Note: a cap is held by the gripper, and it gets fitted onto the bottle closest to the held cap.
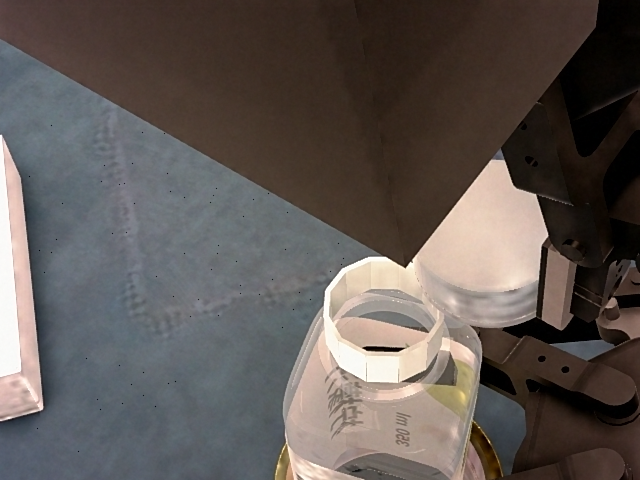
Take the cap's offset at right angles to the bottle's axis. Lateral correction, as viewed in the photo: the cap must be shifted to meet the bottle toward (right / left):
Left
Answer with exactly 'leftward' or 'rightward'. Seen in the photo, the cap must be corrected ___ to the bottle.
leftward
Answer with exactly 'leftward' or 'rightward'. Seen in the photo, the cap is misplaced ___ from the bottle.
rightward
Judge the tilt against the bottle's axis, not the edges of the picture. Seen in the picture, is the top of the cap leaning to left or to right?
left
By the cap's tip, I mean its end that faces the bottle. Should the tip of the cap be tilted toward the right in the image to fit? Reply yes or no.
no
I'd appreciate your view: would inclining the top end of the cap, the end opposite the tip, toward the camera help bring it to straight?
No
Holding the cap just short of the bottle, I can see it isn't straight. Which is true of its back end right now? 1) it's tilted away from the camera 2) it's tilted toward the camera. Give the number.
2
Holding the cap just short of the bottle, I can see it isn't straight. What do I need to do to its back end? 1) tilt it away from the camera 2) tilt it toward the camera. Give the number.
1
